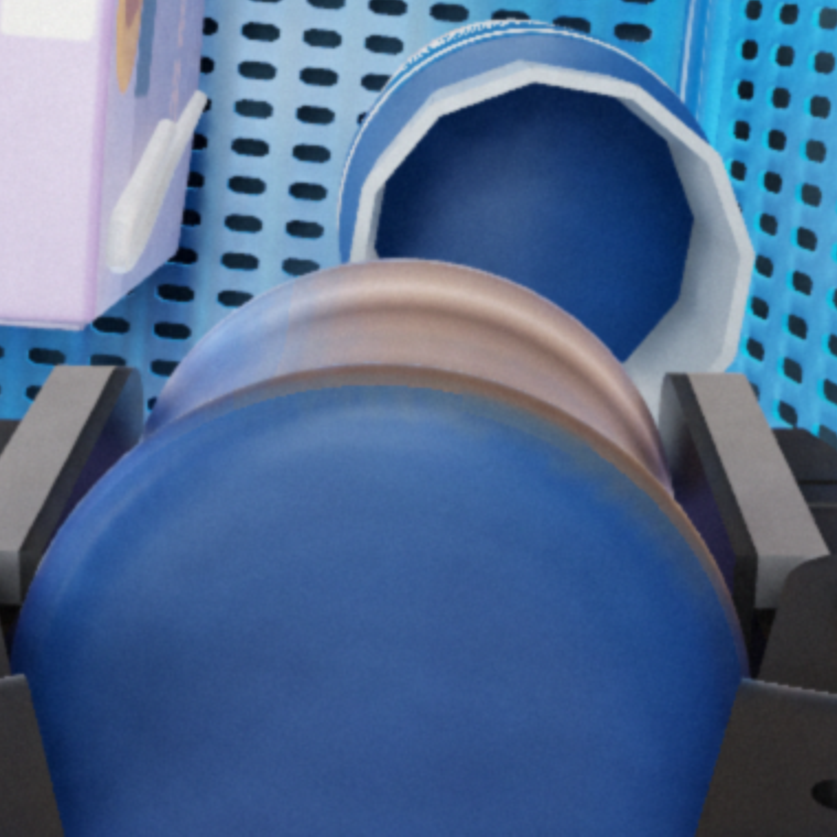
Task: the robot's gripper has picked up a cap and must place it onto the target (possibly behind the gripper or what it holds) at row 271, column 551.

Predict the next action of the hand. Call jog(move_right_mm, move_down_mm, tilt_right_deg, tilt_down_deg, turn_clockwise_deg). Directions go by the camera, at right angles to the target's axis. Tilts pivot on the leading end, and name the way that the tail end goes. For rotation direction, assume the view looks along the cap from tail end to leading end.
jog(14.2, -18.3, 1, -6, 0)
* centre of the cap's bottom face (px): (401, 523)
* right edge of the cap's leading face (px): (674, 522)
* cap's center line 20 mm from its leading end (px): (390, 625)
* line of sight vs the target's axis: 9°
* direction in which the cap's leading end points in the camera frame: [-0.01, -0.21, 0.98]
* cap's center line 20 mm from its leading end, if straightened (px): (394, 597)
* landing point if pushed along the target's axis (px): (408, 453)
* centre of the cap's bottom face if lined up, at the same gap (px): (567, 312)
